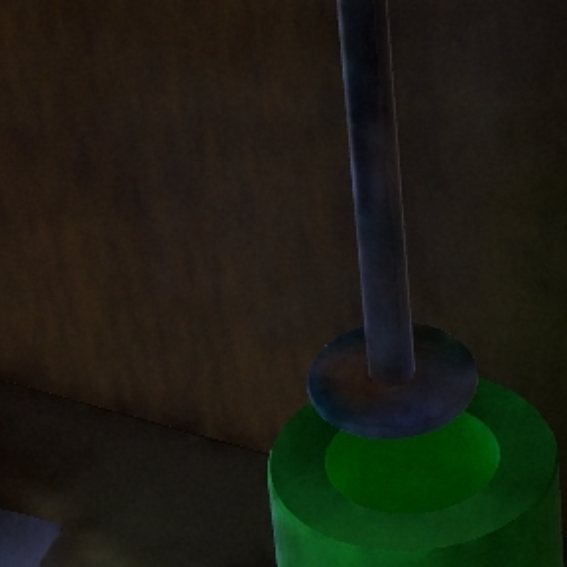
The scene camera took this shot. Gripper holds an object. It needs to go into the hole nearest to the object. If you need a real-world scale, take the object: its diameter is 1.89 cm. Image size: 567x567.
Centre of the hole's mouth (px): x=412, y=457
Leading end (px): x=393, y=386
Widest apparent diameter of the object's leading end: 170 px
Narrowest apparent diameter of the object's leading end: 108 px
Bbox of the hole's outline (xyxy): [325, 403, 499, 513]
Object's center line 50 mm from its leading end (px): x=363, y=12
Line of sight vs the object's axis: 50°
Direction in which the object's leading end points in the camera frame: [0.10, 0.77, 0.63]
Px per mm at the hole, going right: 8.8
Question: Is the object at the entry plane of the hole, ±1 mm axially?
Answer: No
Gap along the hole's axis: 12 mm
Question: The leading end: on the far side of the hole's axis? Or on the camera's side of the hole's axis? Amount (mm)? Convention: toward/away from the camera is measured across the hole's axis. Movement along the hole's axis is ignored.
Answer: Camera's side, 1 mm
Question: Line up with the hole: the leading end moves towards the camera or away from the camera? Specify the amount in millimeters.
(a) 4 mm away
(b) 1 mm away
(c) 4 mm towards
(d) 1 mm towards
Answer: b
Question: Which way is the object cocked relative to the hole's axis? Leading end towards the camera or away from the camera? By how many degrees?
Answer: Away, 2°
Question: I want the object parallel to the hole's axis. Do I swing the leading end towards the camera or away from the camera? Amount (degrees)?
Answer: Towards, 2°
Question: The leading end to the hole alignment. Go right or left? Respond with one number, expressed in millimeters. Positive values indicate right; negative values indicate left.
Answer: 2
